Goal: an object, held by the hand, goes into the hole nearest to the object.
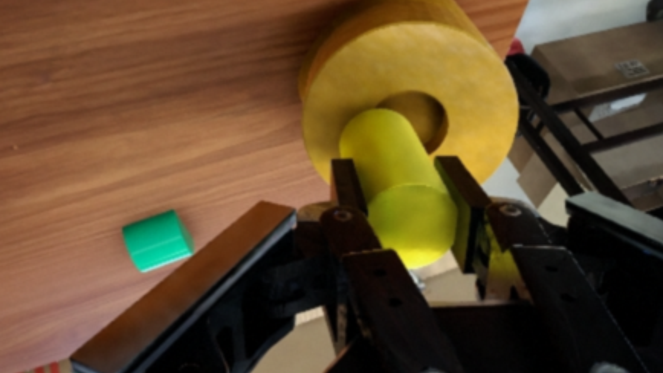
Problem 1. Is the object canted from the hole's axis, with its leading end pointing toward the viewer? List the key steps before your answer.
Leading end at [377, 143]
50 mm back along its center line: [400, 212]
If it were straight, that would be at [385, 221]
The difference has a component of 6.5 px toward the viewer
At about 2.61 px/mm, that's 6.5 / 2.61 = 2.5 mm
Its back end leans asin(2.5 / 50) = 3° that way, so its leading end points away from the viewer
So: No
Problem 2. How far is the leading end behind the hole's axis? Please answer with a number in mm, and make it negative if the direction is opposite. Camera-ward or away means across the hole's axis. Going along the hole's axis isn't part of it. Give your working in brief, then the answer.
Leading end at [377, 143], hole at [407, 127]
Gap along the axis ≈ 1.6 mm
Pushed straight in, it lands at [377, 141]
Its miss has a component of 8.9 px away from the viewer
Scale that way ≈ 2.24 px/mm
Offset = 8.9 / 2.24 = 4.0 mm
So: +4.0
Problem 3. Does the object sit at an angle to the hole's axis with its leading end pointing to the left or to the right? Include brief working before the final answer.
Leading end at [377, 143]
50 mm back along its center line: [400, 212]
If it were straight, that would be at [385, 221]
The difference has a component of 16.5 px to the right
At about 3.28 px/mm, that's 16.5 / 3.28 = 5.0 mm
Its back end leans asin(5.0 / 50) = 6° that way, so its leading end points to the left
So: Left
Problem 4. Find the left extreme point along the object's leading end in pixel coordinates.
[339, 151]
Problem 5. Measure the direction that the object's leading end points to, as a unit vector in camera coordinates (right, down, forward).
[-0.02, -0.43, 0.90]
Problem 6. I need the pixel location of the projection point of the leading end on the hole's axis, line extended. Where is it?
[408, 129]
